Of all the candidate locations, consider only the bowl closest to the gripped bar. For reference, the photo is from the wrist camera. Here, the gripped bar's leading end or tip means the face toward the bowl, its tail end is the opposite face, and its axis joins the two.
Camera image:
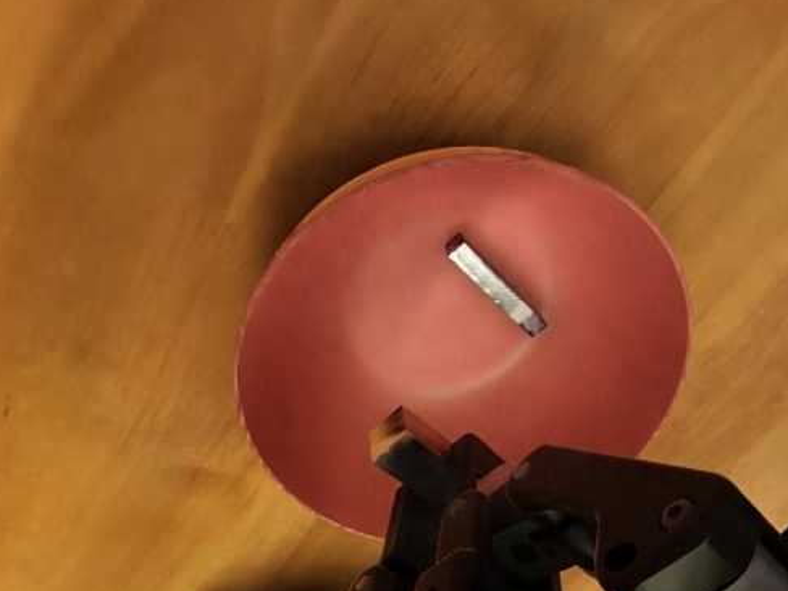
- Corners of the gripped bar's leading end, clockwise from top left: (367, 432), (401, 403), (535, 506), (503, 530)
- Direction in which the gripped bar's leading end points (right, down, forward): [-0.13, -0.53, 0.84]
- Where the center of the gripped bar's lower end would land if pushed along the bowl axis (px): (426, 360)
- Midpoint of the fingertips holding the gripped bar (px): (458, 484)
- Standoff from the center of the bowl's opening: 59.2 mm
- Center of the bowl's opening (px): (471, 384)

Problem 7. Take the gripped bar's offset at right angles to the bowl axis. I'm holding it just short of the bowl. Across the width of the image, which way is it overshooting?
To the left.

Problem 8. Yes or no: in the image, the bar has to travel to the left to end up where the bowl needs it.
No
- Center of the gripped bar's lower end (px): (456, 472)
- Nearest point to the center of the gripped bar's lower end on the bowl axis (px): (510, 496)
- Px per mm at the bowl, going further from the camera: 2.2

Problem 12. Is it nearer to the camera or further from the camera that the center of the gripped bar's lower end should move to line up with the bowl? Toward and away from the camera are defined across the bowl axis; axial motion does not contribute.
Further
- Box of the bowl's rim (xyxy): [238, 161, 688, 544]

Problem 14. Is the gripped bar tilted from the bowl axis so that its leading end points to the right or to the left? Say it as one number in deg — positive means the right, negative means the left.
+1

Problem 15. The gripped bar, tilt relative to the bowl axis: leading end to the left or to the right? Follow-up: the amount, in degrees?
1° right
